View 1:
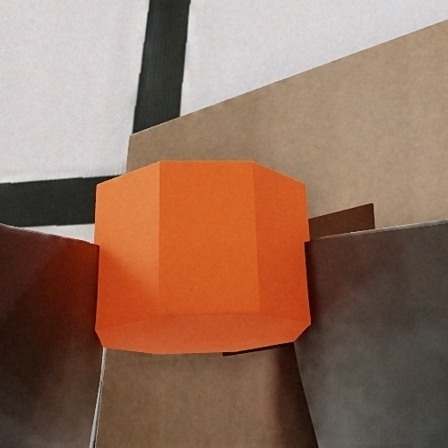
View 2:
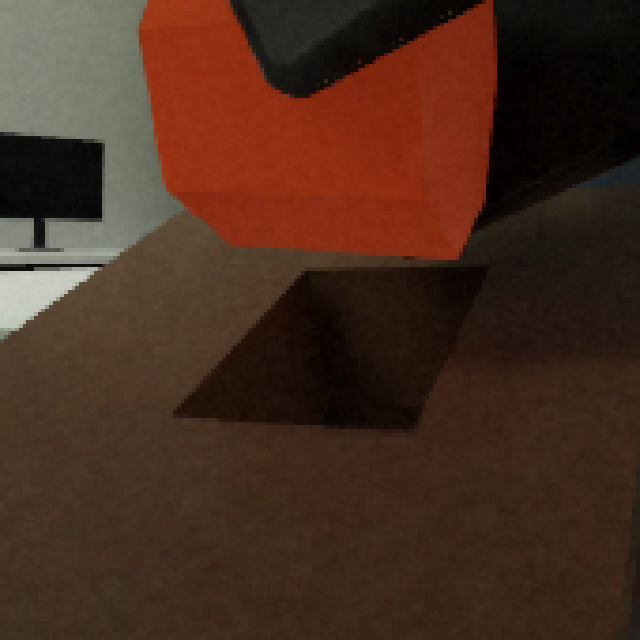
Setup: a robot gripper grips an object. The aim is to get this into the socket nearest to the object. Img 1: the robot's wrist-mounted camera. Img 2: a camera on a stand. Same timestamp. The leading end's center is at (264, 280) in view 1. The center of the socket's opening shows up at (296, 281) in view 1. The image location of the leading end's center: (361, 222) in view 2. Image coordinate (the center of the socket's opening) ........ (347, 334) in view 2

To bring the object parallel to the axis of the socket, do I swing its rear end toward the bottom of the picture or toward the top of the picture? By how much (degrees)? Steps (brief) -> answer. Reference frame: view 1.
Leading end at (264, 280)
20 mm back along its center line: (175, 257)
If it were straight, that would be at (181, 242)
The difference has a component of 16.0 px toward the bottom of the picture
At about 7.46 px/mm, that's 16.0 / 7.46 = 2.1 mm
Its rear end leans asin(2.1 / 20) = 6° that way, so its leading end points toward the top of the picture
Final answer: Up, 6°

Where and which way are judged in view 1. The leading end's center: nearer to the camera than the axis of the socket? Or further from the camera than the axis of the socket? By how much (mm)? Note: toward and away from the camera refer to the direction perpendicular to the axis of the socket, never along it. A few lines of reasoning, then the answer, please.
View 1: leading end at (264, 280), socket at (296, 281)
View 2: leading end at (361, 222), socket at (347, 334)
Let g be the gap along the axis, d the offset away from view 1's camera, and s the offset downward in view 1
s ≈ 2.0 mm
In view 1 it looks 4.5 mm out along the axis: 0.6 g + 0.8 d - 0.01 s = 4.5
In view 2 it looks 9.3 mm out along the axis: 0.9 g - 0.26 d - 0.35 s = 9.3
Solving: g = 10.5 mm, d = -2.2 mm
Final answer: Nearer, 2.2 mm
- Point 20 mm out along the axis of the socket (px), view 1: (223, 246)
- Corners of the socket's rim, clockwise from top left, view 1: (226, 239), (373, 202), (382, 331), (222, 356)
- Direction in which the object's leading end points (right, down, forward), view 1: [0.61, 0.32, 0.72]
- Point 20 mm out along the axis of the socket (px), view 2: (308, 123)
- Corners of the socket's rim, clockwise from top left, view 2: (305, 269), (490, 265), (412, 431), (170, 415)
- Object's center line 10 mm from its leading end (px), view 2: (350, 113)
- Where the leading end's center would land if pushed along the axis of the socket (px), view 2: (379, 329)
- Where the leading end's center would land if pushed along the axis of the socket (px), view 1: (301, 296)
